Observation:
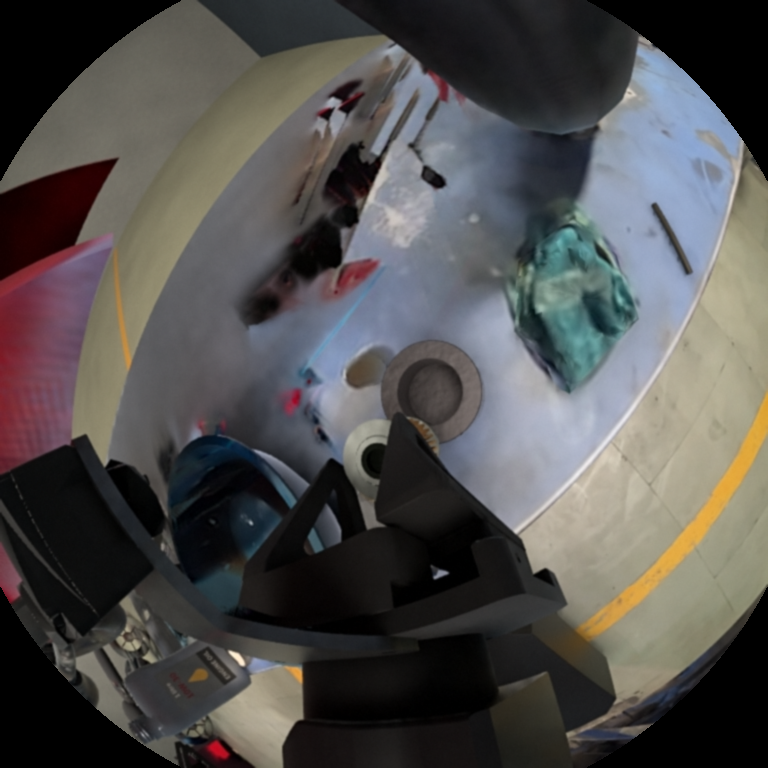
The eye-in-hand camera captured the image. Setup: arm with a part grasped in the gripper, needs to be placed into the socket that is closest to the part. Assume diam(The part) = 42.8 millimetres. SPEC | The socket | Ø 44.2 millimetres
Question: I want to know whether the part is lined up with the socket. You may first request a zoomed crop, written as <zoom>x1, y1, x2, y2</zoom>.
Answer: <zoom>260, 300, 560, 600</zoom>
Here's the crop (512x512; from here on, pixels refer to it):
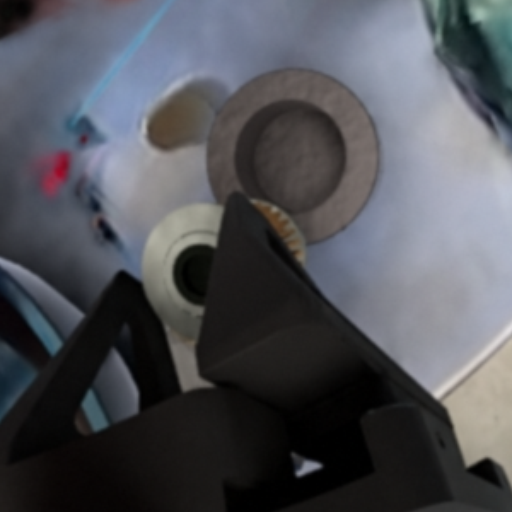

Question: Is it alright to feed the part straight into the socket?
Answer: Not yet. Shift the part 35.7 mm toward the top of the picture and 18.2 mm to the near side. Then slide it straight in.

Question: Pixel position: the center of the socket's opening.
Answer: [288, 156]

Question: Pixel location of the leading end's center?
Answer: [252, 254]

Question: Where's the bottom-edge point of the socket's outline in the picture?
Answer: [295, 214]

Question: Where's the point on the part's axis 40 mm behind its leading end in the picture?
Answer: [213, 270]

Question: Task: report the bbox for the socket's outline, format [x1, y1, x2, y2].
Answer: [234, 99, 346, 214]

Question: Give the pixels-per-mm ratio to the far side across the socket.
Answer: 2.5

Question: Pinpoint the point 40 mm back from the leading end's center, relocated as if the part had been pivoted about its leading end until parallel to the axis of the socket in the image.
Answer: [212, 270]

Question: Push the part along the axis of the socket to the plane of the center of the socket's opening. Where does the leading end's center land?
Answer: [254, 254]
